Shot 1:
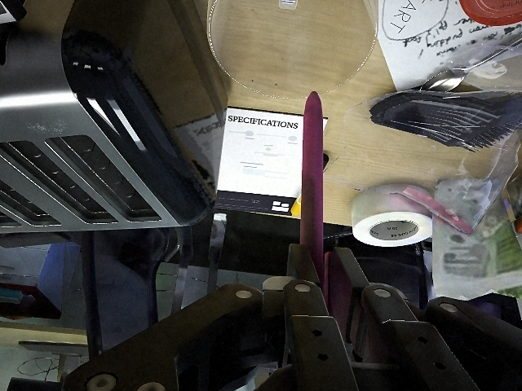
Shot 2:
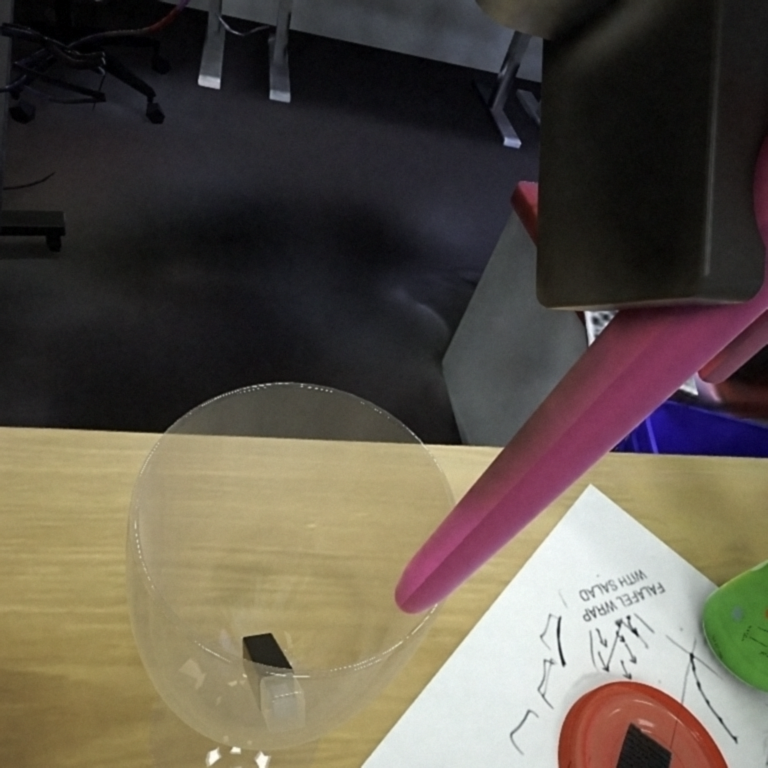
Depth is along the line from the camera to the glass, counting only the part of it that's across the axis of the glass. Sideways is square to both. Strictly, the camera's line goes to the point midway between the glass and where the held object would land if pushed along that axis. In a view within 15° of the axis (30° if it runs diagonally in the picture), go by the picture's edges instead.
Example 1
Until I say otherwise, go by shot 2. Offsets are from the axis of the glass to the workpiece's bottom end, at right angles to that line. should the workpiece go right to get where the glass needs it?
no
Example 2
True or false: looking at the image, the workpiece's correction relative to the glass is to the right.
False
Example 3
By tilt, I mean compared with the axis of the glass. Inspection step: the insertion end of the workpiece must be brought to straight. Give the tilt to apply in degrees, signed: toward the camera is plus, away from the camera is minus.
4°
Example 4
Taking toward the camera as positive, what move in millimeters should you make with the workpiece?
-13.6 mm
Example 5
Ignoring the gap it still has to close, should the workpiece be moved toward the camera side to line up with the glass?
No
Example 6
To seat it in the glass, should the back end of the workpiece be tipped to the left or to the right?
left
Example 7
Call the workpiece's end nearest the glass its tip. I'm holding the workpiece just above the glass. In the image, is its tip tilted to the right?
No
